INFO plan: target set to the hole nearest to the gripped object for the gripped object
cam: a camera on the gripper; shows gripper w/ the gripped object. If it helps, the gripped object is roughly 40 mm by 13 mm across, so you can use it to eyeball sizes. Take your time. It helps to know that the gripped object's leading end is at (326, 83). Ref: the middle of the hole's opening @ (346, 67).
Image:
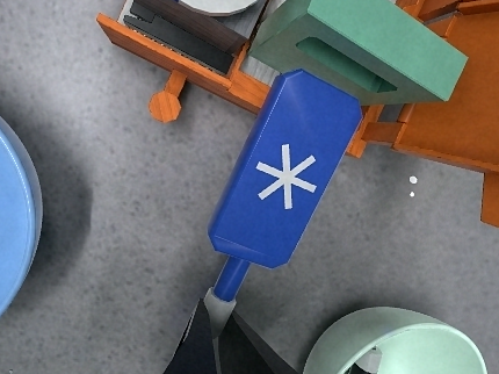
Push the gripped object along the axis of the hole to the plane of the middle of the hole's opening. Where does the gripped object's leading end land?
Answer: (336, 61)

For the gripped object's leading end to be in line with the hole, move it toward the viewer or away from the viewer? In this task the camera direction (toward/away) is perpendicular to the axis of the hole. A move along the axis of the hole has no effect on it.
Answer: away

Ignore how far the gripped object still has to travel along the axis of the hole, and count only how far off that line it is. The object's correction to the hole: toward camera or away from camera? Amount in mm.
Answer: Away from camera, 2.5 mm.

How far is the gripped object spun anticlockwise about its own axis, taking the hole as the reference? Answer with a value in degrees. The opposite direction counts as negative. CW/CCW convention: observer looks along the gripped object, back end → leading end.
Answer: +1.6

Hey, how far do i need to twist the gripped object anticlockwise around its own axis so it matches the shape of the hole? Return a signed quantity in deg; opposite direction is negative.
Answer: -1.6

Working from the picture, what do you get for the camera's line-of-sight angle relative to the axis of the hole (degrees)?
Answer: 69.4

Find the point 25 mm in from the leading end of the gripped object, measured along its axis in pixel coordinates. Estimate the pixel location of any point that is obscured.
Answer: (299, 138)

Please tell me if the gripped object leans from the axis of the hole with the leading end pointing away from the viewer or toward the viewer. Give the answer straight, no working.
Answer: toward

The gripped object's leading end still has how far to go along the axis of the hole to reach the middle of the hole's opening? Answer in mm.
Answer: 10.3 mm

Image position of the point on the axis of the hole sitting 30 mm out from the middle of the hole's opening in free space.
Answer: (316, 131)

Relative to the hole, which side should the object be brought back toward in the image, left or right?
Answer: Right

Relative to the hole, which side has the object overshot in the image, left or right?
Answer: Left

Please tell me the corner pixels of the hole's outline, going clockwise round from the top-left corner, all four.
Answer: (292, 45), (312, 34), (401, 90), (372, 93)
